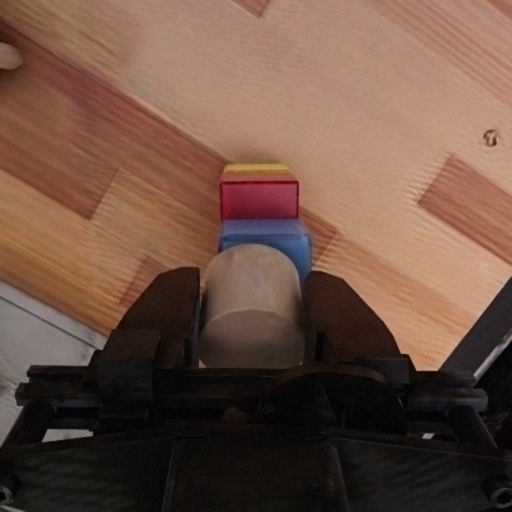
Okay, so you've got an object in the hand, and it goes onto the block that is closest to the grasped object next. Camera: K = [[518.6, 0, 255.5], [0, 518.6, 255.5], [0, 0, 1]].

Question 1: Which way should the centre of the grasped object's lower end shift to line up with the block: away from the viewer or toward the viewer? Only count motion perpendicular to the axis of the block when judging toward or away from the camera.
Away
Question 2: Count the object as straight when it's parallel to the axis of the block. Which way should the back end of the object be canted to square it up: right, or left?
It should be canted right.
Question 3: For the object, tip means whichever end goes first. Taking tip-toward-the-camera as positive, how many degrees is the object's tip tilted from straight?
21 degrees
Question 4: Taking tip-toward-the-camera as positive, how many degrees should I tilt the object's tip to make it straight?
-21 degrees
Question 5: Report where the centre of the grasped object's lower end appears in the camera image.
[251, 281]
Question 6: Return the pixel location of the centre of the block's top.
[265, 280]
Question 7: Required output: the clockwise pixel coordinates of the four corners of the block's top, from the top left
[217, 236], [312, 235], [310, 321], [219, 322]
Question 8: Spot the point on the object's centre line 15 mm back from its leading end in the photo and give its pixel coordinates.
[251, 314]
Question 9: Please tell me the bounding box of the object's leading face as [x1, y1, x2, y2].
[204, 242, 298, 315]
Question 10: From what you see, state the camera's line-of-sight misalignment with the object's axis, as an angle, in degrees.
39
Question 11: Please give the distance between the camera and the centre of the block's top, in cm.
16.8 cm
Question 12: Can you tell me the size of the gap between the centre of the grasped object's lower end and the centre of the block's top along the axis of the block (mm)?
6.1
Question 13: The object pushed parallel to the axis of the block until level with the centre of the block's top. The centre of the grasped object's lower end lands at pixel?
[251, 275]
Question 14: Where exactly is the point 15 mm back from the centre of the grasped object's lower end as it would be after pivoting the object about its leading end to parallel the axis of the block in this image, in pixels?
[252, 297]
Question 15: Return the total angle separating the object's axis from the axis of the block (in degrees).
21
